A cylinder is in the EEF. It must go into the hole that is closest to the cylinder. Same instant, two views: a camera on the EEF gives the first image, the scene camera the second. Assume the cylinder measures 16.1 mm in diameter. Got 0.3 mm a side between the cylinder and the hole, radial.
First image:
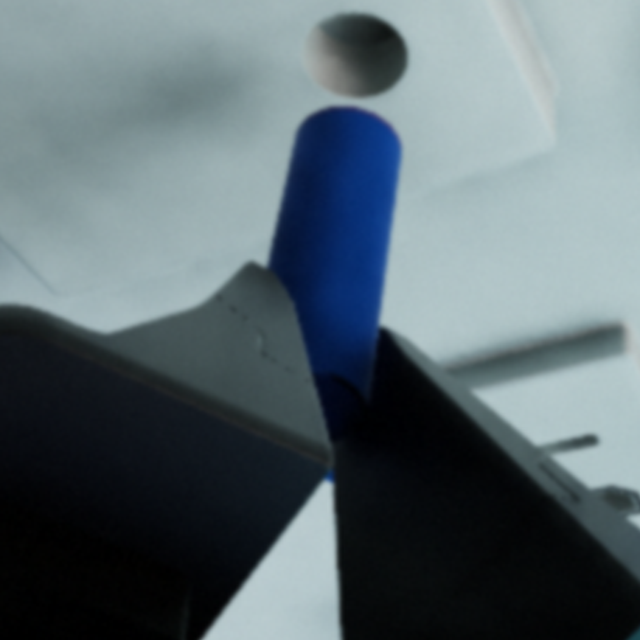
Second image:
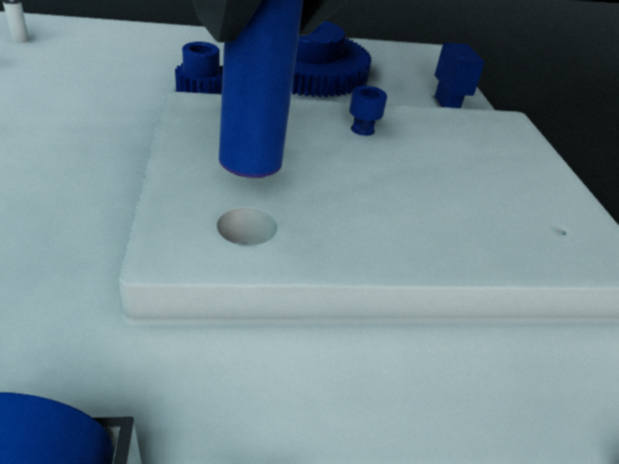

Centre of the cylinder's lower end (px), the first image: [348, 146]
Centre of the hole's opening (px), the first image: [354, 57]
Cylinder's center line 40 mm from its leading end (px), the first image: [312, 352]
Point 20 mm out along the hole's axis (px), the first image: [346, 141]
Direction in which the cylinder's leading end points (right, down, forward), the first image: [0.11, -0.76, 0.64]
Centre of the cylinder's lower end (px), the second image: [250, 162]
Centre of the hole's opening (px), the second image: [247, 225]
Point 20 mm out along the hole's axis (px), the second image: [250, 165]
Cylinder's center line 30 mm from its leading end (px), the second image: [260, 45]
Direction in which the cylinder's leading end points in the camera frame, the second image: [-0.14, 0.79, 0.60]
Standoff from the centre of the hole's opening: 21 mm
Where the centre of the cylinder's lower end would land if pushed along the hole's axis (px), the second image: [247, 226]
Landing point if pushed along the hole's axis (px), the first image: [356, 56]

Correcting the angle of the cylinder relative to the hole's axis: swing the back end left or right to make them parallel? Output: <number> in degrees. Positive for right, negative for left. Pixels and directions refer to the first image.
+3

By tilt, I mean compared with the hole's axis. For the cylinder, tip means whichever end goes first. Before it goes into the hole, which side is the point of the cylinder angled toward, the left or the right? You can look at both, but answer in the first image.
It's angled toward the right.
